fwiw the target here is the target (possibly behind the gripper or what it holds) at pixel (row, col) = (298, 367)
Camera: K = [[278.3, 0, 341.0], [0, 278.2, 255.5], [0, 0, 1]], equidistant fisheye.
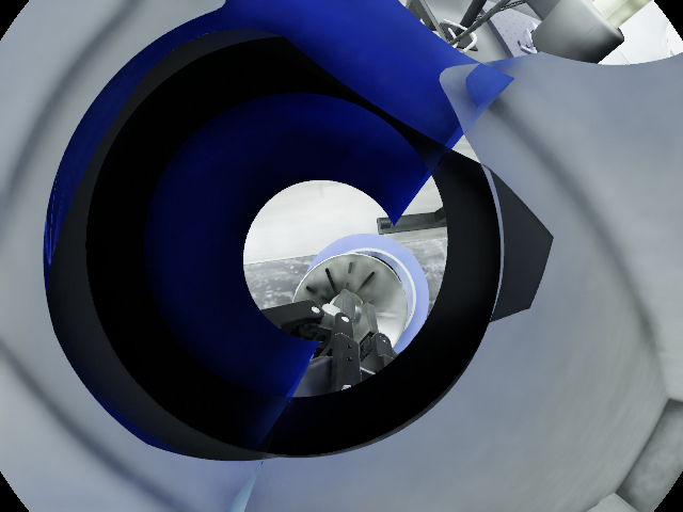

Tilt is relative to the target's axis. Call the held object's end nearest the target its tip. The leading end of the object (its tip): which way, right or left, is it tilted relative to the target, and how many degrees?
Left, 9°
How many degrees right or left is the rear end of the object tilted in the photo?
9° right.
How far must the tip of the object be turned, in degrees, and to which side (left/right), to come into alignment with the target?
9 degrees, right
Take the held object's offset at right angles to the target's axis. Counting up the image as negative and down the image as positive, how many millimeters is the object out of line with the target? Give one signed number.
+8.1 mm
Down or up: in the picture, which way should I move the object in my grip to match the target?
up
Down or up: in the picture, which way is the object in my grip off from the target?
down
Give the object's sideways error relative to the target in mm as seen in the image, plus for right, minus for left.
-18.0 mm
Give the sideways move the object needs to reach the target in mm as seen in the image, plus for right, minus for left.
+18.0 mm
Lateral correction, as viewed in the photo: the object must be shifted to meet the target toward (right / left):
Right
